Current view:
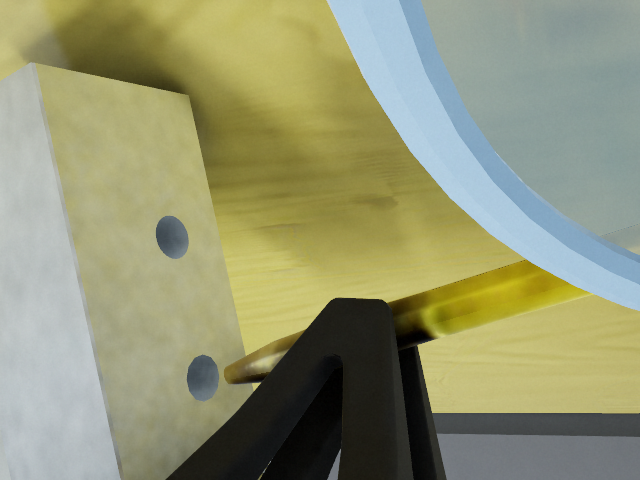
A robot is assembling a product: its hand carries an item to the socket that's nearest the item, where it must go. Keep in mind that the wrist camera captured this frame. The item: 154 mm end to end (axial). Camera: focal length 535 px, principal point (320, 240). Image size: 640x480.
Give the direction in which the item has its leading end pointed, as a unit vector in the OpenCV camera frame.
[-0.86, 0.34, 0.38]
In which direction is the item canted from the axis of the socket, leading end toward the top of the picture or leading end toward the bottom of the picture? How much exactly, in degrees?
Down, 9 degrees
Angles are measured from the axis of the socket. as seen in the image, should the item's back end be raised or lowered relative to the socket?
it should be lowered.
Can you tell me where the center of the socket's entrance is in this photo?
(203, 377)
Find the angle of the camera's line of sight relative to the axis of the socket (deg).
47 degrees
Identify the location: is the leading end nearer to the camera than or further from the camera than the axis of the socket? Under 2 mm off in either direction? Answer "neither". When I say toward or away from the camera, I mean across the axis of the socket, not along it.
Nearer
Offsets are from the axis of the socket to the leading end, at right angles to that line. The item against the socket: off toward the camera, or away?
toward the camera
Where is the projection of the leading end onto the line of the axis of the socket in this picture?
(239, 374)
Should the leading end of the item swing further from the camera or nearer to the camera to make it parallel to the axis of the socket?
Further
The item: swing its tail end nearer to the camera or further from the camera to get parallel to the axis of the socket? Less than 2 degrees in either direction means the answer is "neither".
Nearer
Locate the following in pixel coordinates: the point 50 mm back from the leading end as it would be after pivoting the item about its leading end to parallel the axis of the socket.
(412, 357)
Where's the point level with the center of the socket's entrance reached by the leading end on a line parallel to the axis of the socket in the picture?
(193, 378)
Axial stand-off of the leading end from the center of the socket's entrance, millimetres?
12.7 mm
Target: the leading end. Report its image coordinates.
(229, 375)
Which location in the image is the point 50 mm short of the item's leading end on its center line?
(410, 320)
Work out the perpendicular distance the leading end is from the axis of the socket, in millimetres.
3.9 mm
